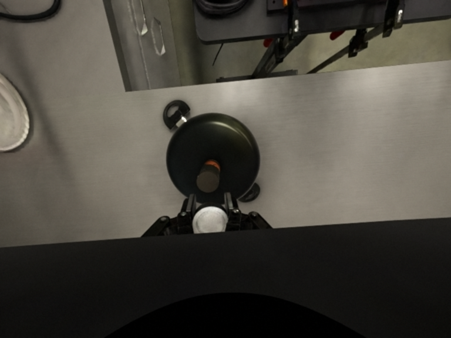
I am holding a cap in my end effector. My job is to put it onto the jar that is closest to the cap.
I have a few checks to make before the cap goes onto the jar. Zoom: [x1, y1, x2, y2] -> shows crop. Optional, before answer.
[180, 160, 280, 260]
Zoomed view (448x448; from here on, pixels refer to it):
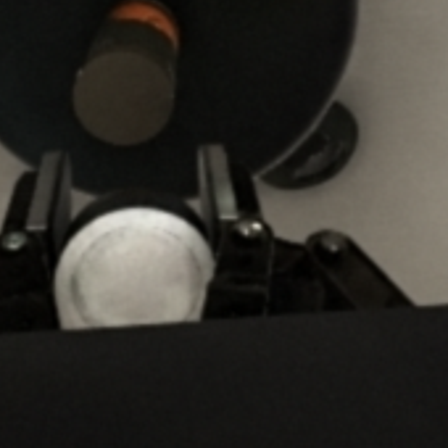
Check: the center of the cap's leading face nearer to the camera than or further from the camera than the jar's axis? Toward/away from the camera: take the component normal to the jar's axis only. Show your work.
Leading end at (136, 258), jar at (123, 99)
Gap along the axis ≈ 100.6 mm
Pushed straight on, it lands at (155, 109)
Its miss has a component of 4.2 px further from the camera
Scale that way ≈ 2.3 px/mm
Offset = 4.2 / 2.3 = 1.8 mm
Final answer: Further
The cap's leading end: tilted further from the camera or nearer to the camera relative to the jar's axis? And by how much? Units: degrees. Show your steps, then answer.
If it were straight, the cap would be seen about 35° from end-on
It's seen about 30° from end-on
Its back end leans 35 - 30 = 5° nearer to the camera, so its leading end points further from the camera
Final answer: 5 degrees further
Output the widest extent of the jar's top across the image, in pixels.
100
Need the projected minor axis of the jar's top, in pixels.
92
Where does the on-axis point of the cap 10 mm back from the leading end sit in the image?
(136, 279)
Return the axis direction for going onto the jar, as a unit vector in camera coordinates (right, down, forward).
[-0.02, -0.30, 0.95]
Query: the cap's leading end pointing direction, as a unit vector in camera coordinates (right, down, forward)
[-0.09, -0.21, 0.97]
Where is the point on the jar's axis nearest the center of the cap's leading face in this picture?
(87, 244)
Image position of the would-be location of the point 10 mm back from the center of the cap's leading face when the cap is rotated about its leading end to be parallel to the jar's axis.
(134, 282)
